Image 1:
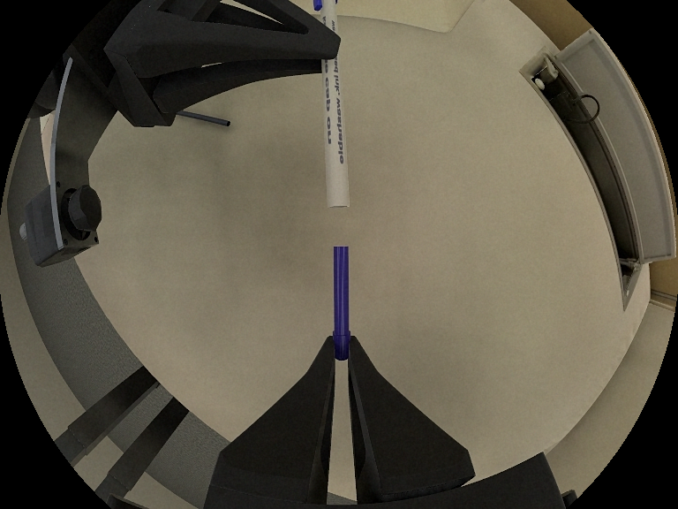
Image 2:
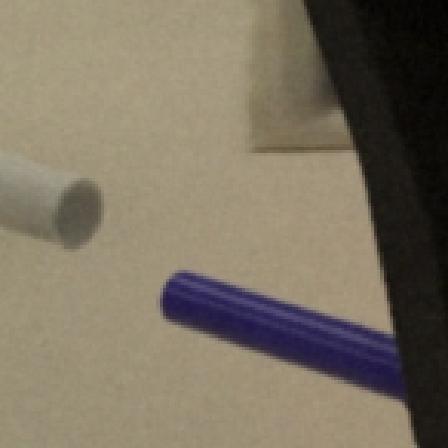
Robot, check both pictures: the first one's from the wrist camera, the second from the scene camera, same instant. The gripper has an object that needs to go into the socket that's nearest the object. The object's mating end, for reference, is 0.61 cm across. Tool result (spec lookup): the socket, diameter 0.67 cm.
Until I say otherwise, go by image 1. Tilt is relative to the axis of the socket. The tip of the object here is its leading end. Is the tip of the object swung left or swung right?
It's swung right.
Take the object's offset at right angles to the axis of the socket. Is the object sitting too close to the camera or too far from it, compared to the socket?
Too far
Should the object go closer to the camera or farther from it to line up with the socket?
Closer
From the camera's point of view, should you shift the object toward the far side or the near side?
The near side
